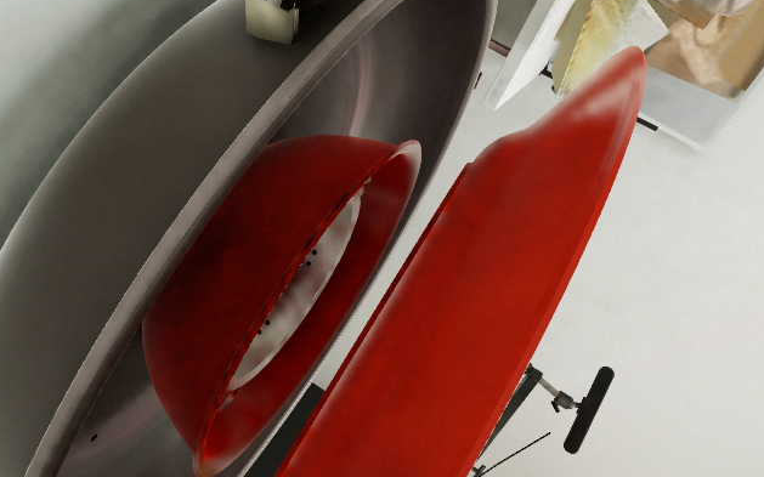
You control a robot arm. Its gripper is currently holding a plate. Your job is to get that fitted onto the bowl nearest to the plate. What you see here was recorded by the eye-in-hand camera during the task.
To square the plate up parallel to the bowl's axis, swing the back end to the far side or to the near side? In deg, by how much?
near side, 4 deg
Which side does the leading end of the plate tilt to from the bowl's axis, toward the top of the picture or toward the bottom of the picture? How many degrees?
down, 1 deg
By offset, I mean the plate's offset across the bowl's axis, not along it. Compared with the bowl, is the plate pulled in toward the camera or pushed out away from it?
Pulled in
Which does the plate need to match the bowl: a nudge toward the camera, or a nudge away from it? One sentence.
It needs a nudge away from the camera.
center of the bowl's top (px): [324, 307]
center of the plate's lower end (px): [361, 336]
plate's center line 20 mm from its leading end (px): [407, 365]
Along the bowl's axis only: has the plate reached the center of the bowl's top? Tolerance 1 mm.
no
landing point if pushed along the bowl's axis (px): [311, 304]
